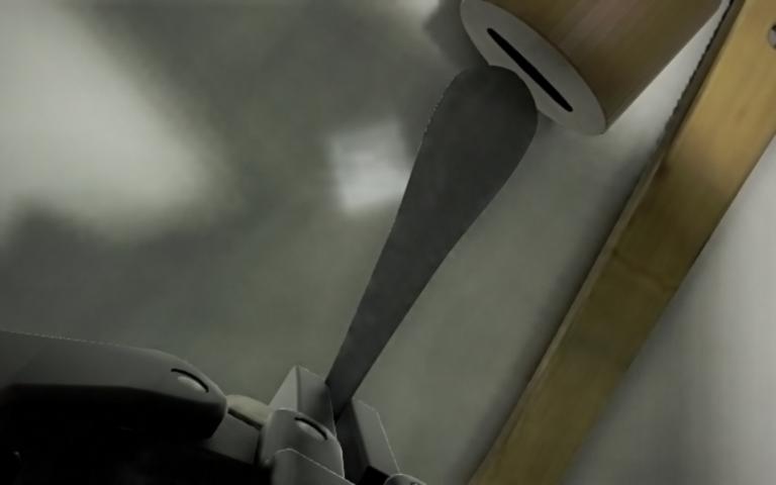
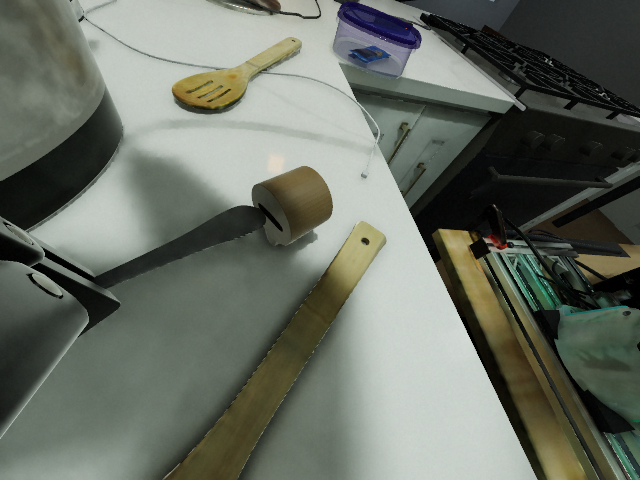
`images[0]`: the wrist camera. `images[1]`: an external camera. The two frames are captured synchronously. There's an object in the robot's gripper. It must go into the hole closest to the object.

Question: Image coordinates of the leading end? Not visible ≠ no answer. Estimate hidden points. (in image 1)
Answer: (512, 73)

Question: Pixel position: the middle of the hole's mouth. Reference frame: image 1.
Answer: (530, 70)

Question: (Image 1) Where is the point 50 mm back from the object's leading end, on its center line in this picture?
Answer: (406, 264)

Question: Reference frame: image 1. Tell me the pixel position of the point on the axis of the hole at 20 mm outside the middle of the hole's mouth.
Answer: (471, 133)

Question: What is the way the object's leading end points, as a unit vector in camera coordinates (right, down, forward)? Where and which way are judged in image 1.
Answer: [0.48, -0.85, 0.24]

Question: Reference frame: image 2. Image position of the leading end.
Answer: (260, 210)

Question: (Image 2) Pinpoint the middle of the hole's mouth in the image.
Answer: (270, 216)

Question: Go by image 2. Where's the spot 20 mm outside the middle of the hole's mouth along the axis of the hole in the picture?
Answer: (243, 230)

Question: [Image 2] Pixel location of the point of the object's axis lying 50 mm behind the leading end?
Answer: (183, 247)

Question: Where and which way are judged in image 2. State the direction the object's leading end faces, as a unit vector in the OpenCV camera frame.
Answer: [0.50, -0.44, 0.75]

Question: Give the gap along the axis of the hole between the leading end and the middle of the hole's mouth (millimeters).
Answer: 5.1 mm

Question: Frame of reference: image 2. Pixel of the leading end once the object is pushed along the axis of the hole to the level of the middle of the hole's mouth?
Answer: (267, 207)

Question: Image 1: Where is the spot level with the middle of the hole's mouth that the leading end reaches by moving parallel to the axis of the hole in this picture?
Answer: (528, 56)

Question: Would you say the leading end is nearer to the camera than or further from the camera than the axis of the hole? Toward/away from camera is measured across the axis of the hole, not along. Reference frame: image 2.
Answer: nearer

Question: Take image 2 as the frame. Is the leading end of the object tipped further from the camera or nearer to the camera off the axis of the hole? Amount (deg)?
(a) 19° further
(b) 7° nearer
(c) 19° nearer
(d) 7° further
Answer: a

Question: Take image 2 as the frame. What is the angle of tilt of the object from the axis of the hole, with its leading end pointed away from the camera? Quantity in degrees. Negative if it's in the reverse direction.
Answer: 19

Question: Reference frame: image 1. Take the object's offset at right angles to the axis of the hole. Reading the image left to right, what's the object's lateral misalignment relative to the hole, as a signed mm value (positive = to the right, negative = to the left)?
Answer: -2.5 mm

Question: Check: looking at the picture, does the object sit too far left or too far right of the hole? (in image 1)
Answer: Too far left
